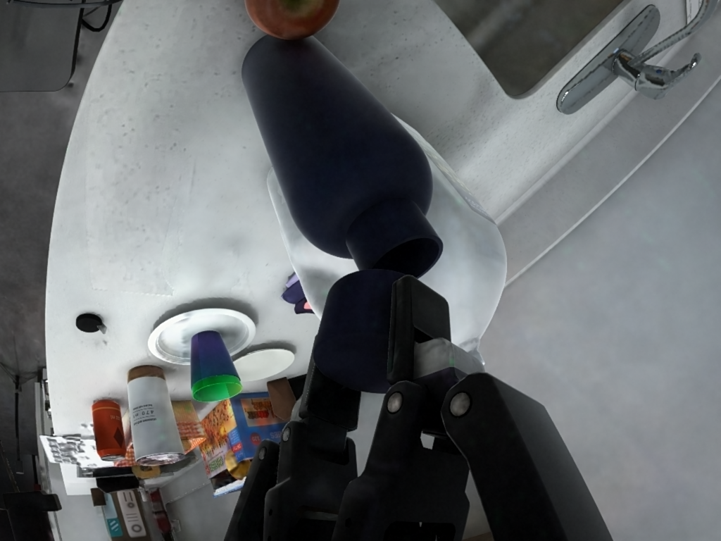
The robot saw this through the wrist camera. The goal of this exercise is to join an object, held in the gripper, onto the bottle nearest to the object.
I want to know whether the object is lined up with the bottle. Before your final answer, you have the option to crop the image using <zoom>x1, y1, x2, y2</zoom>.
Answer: <zoom>230, 190, 460, 420</zoom>
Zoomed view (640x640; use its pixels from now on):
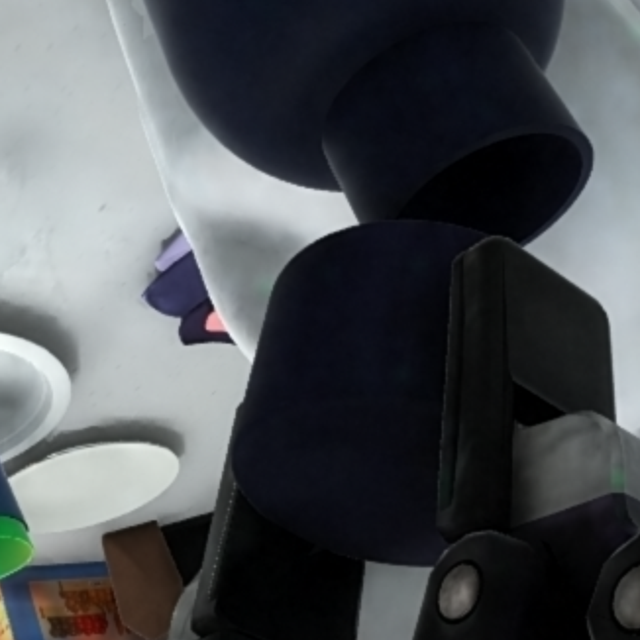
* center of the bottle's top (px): (487, 208)
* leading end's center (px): (420, 324)
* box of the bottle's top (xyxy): [375, 122, 593, 281]
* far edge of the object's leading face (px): (450, 411)
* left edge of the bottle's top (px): (378, 266)
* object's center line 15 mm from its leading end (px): (409, 413)
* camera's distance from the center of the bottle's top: 14.7 cm
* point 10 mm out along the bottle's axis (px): (518, 261)
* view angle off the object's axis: 50.6 deg
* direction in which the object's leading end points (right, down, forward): [0.13, -0.70, 0.70]
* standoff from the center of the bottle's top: 13 mm
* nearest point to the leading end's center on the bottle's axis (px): (528, 279)
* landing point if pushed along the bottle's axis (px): (383, 249)
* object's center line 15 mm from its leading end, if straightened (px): (466, 416)
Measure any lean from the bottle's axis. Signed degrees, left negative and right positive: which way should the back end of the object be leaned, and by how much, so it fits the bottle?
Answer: +23.9°
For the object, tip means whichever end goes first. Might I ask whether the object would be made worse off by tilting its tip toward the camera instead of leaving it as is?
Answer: No
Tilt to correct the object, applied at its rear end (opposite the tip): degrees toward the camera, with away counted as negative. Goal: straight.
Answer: -22.2°
